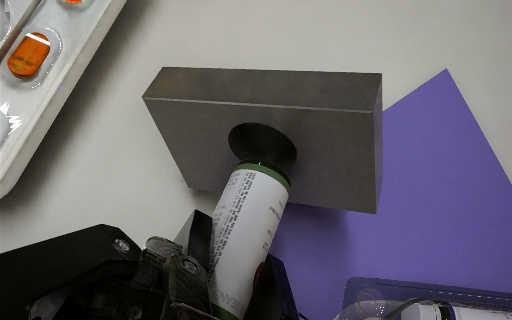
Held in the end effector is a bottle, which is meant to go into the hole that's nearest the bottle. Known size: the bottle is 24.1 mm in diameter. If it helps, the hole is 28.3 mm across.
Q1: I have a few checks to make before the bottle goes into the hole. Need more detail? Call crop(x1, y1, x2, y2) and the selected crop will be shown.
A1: crop(130, 20, 420, 310)
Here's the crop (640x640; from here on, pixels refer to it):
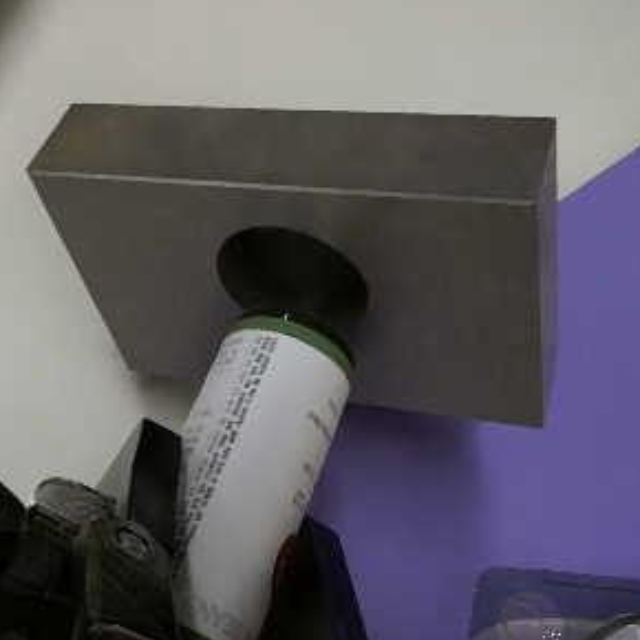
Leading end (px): [297, 339]
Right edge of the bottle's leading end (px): [355, 363]
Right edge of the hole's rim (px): [365, 314]
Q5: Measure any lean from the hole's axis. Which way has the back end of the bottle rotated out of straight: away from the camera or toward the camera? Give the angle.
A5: Away from the camera, 5°
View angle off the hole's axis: 52°
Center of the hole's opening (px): [291, 284]
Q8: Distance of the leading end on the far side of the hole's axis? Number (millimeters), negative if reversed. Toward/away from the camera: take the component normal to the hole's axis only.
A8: 9
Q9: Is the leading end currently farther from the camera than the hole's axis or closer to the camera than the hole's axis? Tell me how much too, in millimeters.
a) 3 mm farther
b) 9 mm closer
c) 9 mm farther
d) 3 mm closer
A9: c
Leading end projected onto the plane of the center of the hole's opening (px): [305, 321]
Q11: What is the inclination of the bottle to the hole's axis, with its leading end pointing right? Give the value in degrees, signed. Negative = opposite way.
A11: 1
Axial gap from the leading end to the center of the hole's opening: 4 mm
